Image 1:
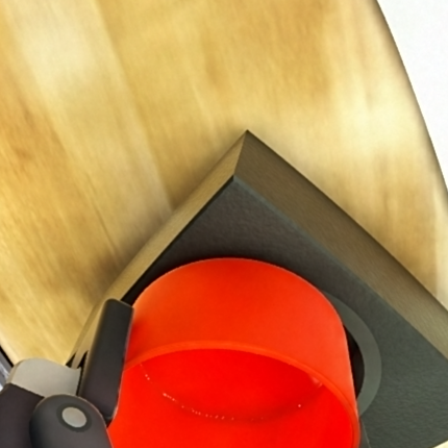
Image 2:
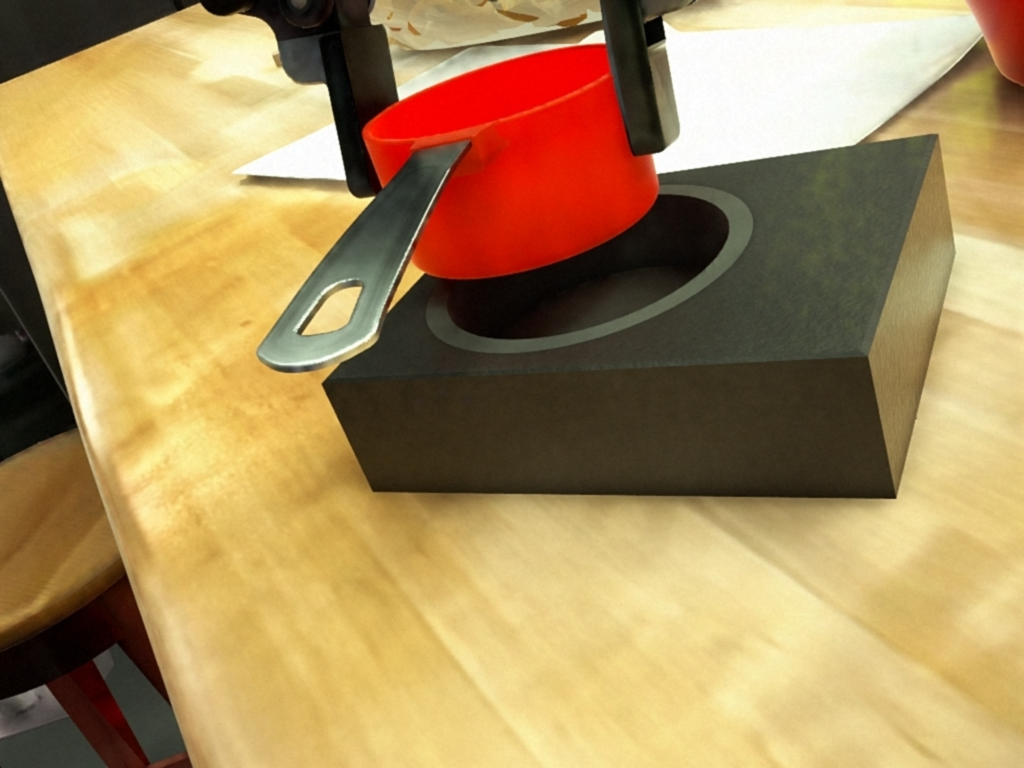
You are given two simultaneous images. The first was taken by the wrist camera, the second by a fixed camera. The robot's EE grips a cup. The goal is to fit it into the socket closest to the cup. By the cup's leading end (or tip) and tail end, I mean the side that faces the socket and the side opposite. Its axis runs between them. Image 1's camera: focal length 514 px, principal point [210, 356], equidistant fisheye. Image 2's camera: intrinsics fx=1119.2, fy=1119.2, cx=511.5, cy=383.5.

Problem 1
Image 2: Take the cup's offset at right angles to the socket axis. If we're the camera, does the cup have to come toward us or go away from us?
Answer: toward us
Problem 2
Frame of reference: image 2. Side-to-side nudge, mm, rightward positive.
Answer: 8.2 mm
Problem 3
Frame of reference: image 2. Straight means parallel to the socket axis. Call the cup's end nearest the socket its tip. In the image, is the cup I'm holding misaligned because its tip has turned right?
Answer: No
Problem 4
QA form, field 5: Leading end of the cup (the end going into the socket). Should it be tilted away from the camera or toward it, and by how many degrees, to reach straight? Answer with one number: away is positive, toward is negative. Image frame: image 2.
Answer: 2.7°
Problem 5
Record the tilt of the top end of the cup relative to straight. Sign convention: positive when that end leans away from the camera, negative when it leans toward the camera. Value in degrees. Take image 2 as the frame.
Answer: 2.7°
